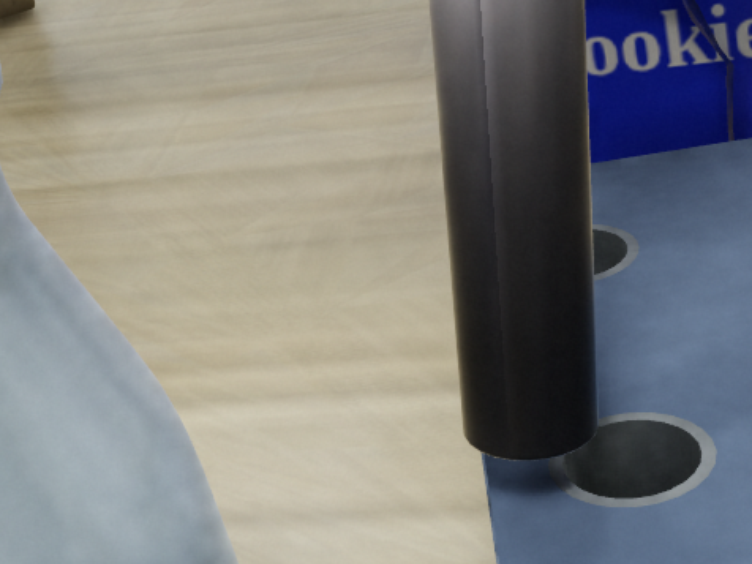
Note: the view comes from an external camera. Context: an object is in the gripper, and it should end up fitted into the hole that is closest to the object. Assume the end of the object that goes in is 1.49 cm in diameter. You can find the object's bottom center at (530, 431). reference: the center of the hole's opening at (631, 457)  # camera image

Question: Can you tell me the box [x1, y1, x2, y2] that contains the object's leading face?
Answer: [463, 401, 599, 463]
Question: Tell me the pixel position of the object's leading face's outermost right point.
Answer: (599, 427)
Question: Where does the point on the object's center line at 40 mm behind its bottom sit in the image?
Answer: (510, 68)
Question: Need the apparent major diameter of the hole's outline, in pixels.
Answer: 140 px
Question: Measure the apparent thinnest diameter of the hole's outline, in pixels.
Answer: 78 px
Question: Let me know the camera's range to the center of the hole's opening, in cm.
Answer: 17.4 cm
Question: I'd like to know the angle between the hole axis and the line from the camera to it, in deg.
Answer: 56°
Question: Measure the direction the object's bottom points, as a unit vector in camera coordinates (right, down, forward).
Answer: [0.07, 0.89, 0.46]
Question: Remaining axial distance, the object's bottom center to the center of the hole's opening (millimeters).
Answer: 6.0 mm
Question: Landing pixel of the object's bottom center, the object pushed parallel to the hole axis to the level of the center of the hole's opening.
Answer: (537, 475)
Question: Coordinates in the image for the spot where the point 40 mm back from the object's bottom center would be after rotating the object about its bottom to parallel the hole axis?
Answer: (482, 84)
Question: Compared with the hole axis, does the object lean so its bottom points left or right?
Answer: left
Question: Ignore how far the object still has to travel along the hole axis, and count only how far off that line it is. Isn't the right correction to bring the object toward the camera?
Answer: No
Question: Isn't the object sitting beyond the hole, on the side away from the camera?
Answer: No
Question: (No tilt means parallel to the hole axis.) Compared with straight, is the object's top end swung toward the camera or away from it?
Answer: The top end is swung away from the camera.
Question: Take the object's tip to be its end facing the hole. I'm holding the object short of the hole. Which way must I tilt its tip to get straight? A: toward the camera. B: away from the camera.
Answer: B
